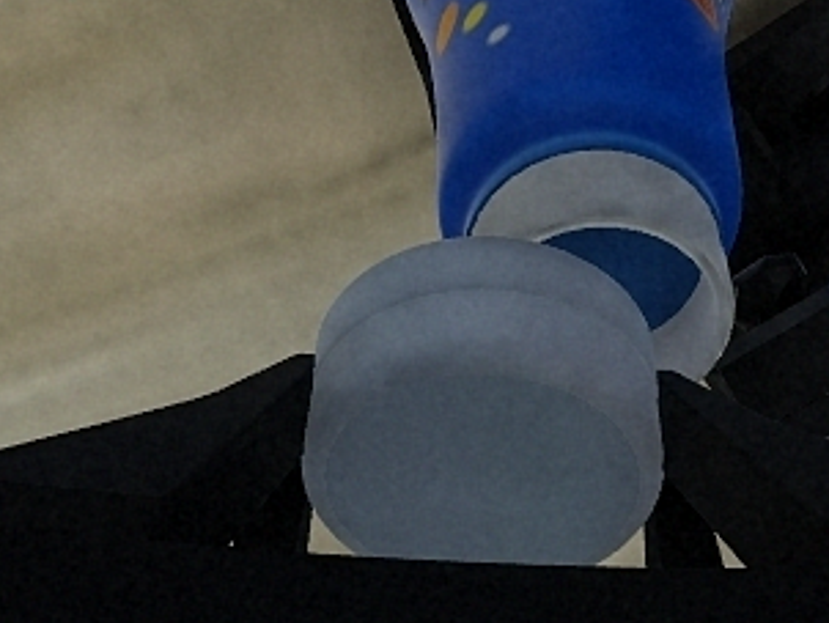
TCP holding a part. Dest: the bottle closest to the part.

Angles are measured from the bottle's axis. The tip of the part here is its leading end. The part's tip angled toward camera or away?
toward
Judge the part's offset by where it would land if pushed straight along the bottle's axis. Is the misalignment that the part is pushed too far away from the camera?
No
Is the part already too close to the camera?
Yes
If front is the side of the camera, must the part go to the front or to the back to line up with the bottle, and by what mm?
To the back, 2.8 mm.
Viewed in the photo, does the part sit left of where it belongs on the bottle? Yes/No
Yes
